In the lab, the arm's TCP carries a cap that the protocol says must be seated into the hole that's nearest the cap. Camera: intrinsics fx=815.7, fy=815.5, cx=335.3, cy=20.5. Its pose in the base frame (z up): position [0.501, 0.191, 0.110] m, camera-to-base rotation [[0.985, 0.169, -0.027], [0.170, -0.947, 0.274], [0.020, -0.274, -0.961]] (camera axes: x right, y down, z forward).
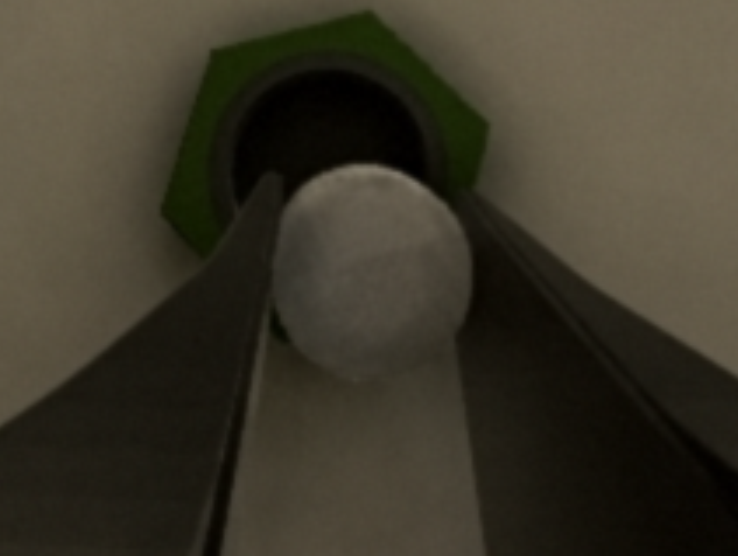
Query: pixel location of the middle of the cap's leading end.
(363, 258)
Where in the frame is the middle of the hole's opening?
(328, 167)
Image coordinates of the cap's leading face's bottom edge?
(362, 353)
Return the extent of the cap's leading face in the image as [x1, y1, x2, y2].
[270, 164, 454, 353]
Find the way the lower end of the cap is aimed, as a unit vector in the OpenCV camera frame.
[-0.07, 0.09, 0.99]
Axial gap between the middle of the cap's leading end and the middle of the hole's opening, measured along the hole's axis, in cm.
Can't tell exactly from nearly end-on: about 0.40 to 2.00 cm. A look from the side would settle it.
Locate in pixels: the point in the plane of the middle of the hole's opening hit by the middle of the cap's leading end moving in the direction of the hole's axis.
(360, 257)
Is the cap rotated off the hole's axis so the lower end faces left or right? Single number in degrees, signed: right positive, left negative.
-3
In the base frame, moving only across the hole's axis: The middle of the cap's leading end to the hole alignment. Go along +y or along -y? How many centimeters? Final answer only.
+y, 1.37 cm
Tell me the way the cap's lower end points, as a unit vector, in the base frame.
[-0.08, 0.18, -0.98]
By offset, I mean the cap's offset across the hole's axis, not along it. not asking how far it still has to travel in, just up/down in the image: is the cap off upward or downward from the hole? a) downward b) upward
a
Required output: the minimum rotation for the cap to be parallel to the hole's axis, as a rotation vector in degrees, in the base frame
[-10, -5, 0]
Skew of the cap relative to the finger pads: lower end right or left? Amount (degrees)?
0°
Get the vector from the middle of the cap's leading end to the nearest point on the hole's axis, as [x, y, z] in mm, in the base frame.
[-7.7, 13.7, 0.0]
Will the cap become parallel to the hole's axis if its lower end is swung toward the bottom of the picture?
yes
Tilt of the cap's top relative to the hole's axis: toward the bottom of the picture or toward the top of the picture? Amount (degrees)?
down, 11°
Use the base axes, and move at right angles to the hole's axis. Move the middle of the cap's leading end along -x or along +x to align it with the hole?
-x
